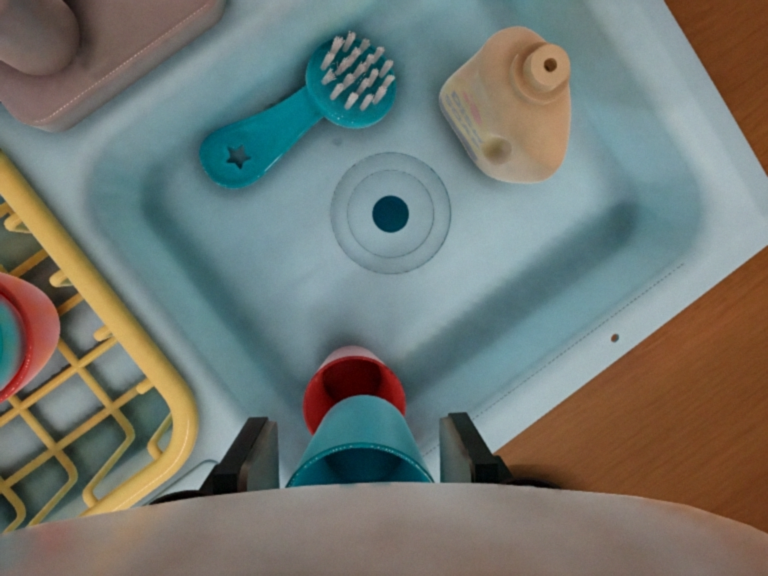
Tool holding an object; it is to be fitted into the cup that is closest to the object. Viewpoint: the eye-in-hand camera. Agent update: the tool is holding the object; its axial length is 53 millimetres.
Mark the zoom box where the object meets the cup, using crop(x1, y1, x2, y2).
crop(280, 280, 480, 480)
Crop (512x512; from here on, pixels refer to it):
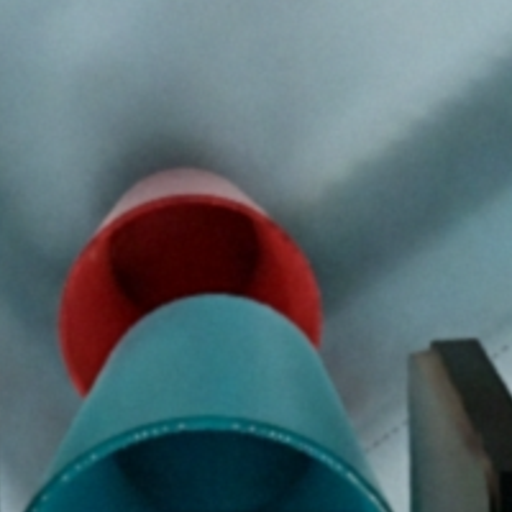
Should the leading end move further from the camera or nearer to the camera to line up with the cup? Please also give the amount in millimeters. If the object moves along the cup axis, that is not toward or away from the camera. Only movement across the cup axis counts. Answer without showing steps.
0 mm
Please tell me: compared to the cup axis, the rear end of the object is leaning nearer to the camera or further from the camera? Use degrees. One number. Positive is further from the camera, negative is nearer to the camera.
3
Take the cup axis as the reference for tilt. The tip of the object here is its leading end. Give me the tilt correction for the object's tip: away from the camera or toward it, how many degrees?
Away from the camera, 3°
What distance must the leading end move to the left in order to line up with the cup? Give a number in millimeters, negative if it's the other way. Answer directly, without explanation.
2
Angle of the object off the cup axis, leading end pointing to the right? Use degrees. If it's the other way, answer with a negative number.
3
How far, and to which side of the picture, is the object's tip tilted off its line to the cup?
3° to the right
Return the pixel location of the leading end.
(214, 407)
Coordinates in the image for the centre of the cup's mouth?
(191, 324)
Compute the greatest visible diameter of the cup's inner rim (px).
248 px
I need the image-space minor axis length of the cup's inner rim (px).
238 px
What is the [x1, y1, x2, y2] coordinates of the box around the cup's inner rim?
[67, 201, 313, 444]
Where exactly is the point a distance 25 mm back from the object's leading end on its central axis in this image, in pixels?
(211, 492)
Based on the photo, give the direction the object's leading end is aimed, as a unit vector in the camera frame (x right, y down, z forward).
[-0.02, -0.13, 0.99]
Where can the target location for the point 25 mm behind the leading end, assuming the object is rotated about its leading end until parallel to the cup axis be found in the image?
(223, 481)
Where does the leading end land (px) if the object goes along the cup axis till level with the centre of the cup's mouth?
(204, 325)
